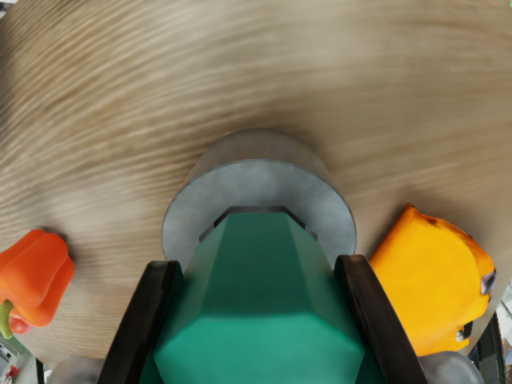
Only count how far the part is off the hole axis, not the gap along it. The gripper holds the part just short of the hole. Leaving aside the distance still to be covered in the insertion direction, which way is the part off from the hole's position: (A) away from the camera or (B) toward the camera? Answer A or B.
B

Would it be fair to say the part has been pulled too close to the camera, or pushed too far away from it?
pulled

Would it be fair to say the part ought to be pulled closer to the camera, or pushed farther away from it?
pushed

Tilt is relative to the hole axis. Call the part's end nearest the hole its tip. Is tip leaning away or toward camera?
away
